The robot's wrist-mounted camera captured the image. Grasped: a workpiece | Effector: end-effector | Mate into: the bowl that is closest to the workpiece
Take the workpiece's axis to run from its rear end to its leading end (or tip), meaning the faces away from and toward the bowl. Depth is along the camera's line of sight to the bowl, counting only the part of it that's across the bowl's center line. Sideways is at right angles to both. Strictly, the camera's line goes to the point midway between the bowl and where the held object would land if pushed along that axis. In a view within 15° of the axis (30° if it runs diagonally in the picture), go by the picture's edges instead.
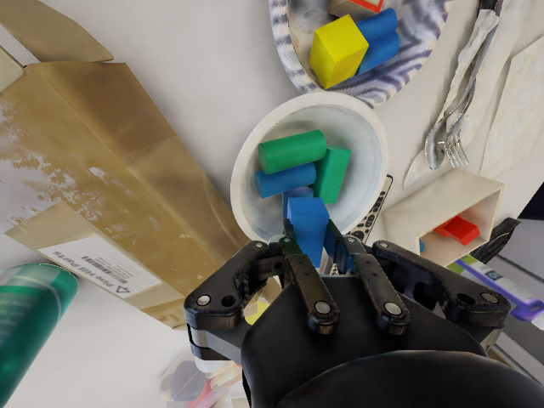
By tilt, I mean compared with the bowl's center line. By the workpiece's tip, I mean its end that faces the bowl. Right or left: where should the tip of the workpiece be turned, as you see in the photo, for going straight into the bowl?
left
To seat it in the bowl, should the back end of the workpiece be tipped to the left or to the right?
right
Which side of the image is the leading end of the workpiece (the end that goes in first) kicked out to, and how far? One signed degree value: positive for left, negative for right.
-11.6°
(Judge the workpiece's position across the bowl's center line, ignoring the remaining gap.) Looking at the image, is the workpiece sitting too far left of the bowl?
Yes
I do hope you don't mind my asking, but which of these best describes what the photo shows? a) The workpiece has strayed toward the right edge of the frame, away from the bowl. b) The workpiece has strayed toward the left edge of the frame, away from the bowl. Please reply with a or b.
b
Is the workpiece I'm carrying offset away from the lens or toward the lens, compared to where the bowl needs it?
It's offset away from the lens.
